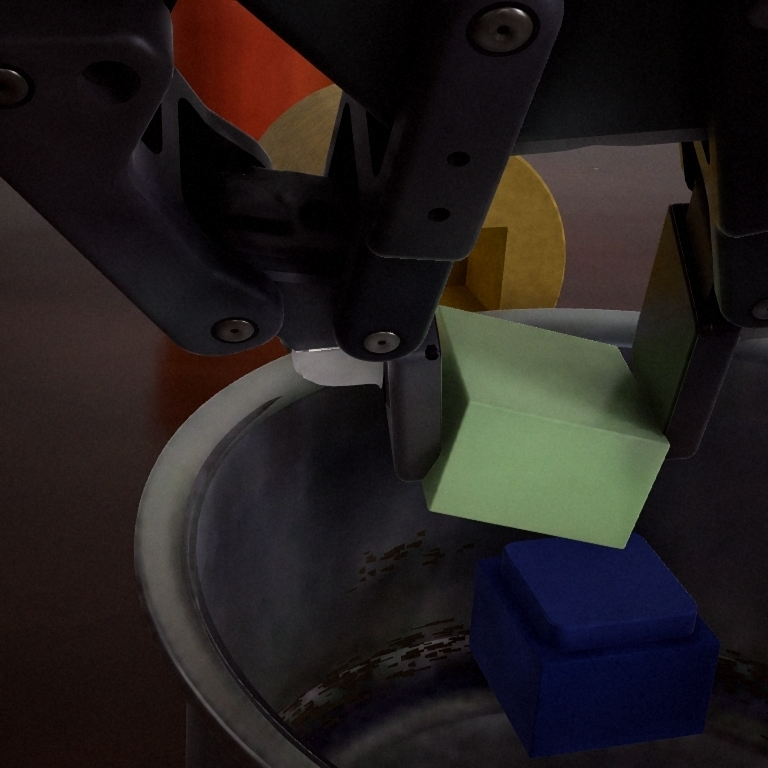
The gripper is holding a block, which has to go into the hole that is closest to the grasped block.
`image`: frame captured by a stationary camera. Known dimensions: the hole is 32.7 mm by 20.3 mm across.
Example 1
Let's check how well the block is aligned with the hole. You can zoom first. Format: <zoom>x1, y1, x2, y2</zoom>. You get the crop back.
<zoom>260, 170, 680, 590</zoom>
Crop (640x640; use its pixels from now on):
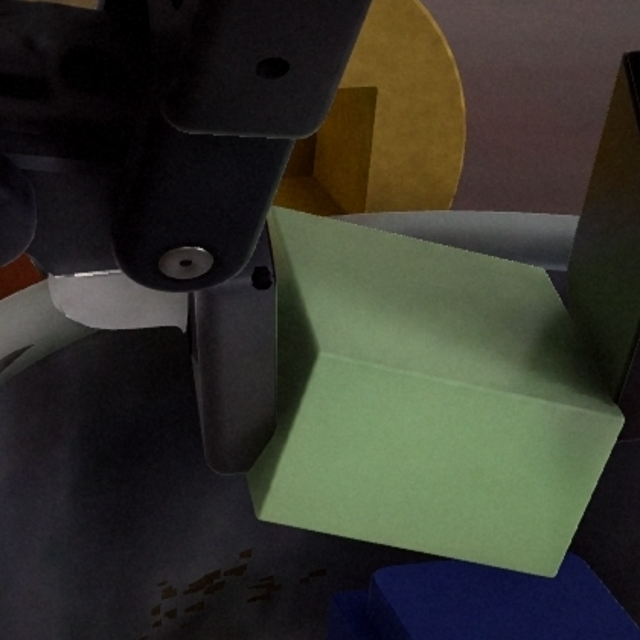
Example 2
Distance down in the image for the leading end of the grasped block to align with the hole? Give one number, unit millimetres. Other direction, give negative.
2.6
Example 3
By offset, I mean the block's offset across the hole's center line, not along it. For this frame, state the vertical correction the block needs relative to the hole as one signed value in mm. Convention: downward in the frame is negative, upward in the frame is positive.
-2.6 mm
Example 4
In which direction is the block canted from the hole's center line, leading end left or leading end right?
right
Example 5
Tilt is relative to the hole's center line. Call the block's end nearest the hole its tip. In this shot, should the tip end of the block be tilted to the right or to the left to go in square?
It should be tilted to the left.
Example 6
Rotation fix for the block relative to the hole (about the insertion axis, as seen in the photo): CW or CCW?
CCW
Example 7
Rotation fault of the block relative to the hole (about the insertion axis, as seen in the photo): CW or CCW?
CW
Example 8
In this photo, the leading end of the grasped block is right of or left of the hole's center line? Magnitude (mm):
left, 0.8 mm
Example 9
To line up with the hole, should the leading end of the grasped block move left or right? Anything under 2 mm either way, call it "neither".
neither
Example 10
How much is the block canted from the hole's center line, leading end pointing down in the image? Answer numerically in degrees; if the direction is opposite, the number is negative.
-1
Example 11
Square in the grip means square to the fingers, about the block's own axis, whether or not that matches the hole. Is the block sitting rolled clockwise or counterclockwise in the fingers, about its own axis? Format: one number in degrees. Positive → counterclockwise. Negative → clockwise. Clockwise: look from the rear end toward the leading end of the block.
-20
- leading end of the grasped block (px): [380, 312]
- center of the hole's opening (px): [249, 167]
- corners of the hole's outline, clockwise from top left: [129, 98], [378, 86], [362, 232], [120, 249]
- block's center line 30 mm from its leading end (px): [436, 461]
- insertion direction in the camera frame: [-0.29, -0.44, 0.85]
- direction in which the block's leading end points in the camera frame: [-0.11, -0.48, 0.87]
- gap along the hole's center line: 46.6 mm
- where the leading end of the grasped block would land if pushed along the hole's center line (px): [244, 149]
